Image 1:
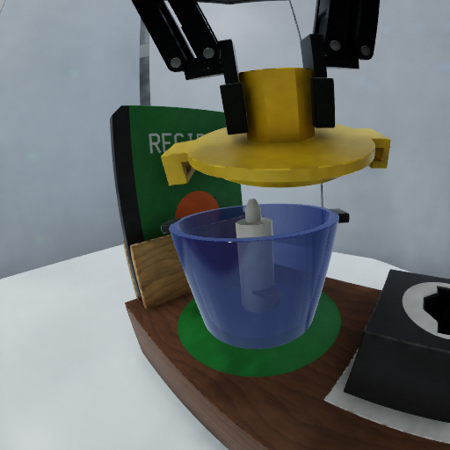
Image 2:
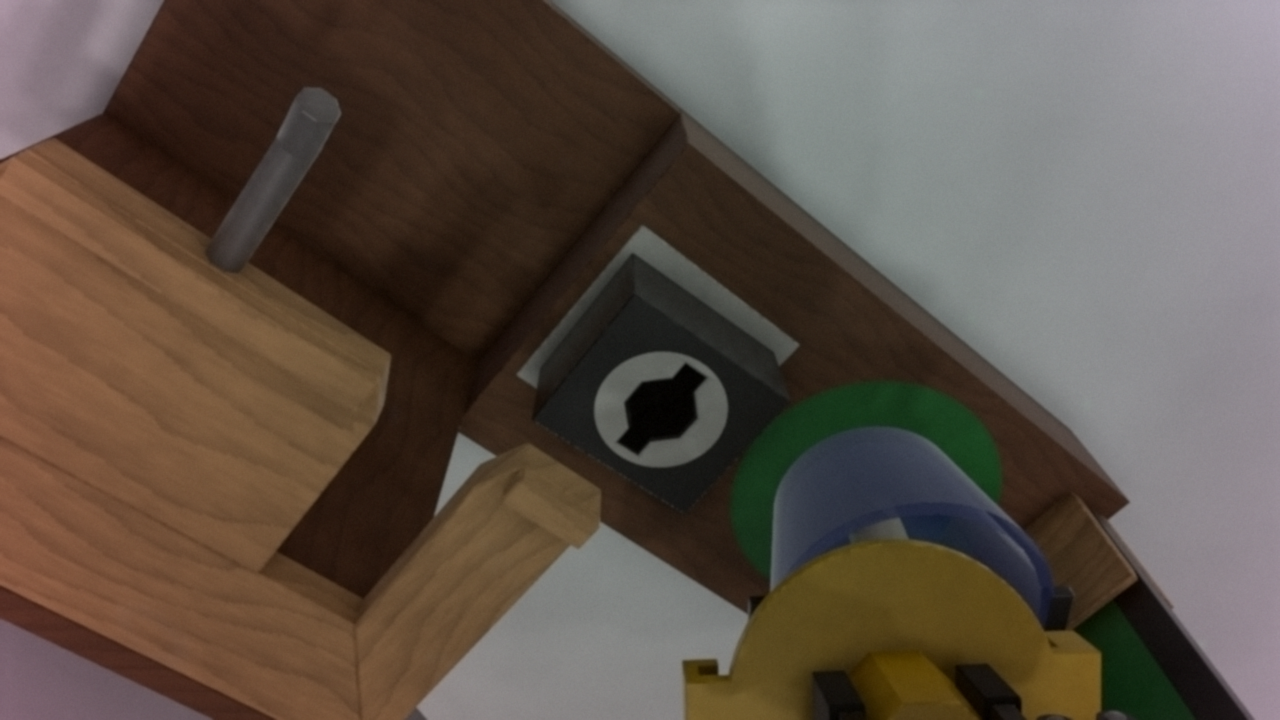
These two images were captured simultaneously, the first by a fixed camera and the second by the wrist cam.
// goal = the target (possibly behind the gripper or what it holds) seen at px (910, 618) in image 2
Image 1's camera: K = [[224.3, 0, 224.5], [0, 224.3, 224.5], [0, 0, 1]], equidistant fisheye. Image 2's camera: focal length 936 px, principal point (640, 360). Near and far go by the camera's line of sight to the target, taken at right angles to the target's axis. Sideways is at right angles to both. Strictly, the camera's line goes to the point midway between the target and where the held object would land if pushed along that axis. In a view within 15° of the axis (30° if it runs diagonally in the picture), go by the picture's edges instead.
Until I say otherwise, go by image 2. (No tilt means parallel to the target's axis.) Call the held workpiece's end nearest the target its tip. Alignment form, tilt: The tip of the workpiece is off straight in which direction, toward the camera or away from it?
The tip is off straight by 21° away from the camera.
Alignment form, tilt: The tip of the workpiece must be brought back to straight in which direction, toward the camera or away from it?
The tip must be brought back 21° toward the camera.
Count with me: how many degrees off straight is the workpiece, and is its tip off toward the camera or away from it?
21 degrees, away from the camera.
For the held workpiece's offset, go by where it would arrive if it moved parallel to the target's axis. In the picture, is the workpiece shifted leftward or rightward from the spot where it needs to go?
It's shifted leftward.
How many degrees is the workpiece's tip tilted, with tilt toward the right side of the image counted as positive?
-8°
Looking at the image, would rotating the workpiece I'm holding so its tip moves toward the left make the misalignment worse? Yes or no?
Yes
